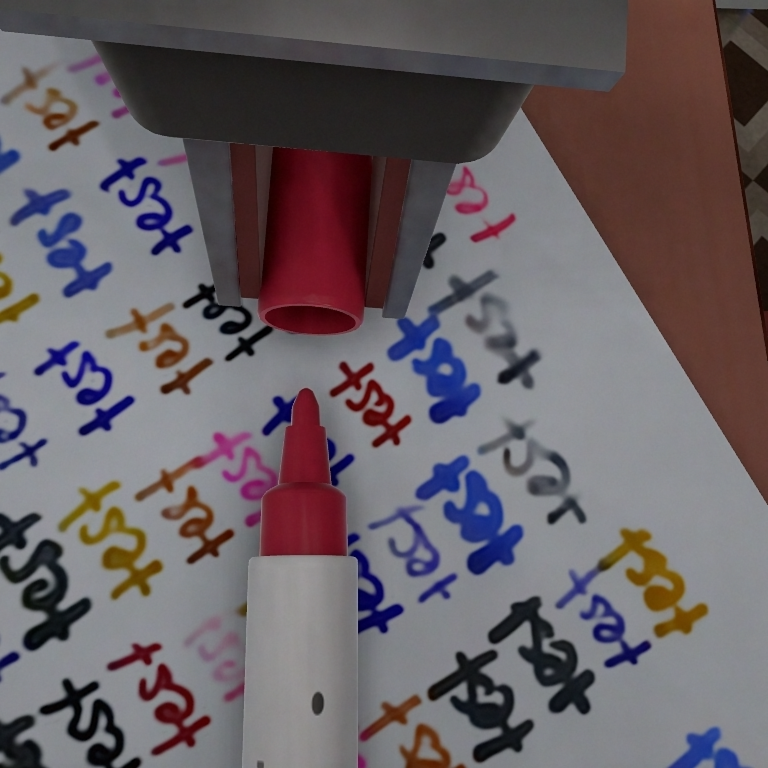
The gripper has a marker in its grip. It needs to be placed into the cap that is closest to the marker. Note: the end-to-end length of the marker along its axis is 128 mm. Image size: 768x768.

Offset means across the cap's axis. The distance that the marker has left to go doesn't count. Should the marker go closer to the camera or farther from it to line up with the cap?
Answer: Closer
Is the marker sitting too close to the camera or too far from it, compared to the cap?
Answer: Too far
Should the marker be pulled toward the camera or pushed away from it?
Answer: pulled
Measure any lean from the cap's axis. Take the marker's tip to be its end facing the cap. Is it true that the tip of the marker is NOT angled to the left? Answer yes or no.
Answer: no
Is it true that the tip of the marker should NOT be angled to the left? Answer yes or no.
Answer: yes
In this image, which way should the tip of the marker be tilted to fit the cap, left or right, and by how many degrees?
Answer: Right, 3 degrees
